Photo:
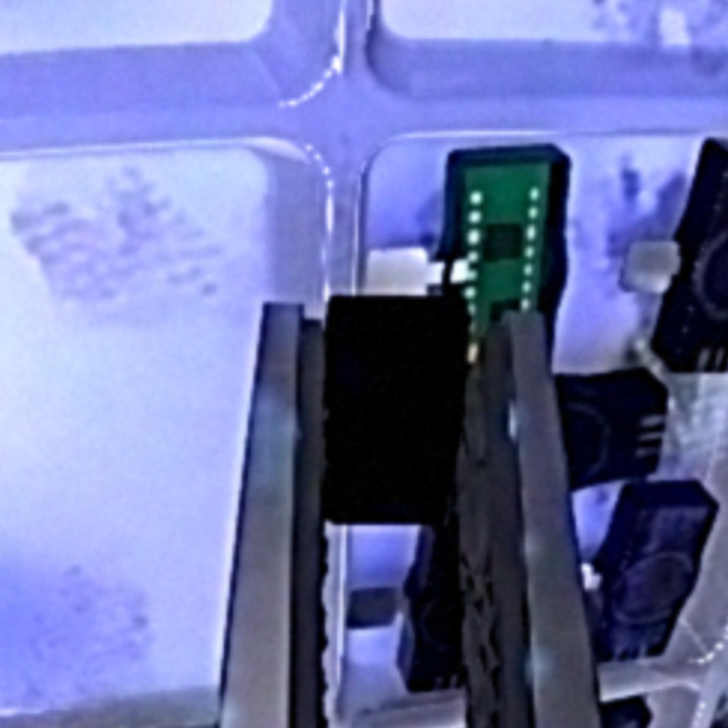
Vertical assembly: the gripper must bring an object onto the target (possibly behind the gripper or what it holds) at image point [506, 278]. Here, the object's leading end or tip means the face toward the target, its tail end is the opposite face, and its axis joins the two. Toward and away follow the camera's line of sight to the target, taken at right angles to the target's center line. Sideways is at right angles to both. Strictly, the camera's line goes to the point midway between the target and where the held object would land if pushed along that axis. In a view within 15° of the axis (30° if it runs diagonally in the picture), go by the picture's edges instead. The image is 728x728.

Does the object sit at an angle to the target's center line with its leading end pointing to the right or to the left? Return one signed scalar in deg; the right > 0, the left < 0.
+16

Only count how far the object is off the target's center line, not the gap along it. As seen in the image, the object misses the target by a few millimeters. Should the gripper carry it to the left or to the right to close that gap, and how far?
To the right, 20.2 mm

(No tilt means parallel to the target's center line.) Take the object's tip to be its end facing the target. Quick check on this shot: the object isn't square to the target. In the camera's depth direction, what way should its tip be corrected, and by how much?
Away from the camera, 2°

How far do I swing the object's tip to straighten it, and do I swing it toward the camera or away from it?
2°, away from the camera
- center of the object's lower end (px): (391, 413)
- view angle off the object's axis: 43°
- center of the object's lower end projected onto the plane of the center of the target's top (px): (355, 340)
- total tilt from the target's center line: 16°
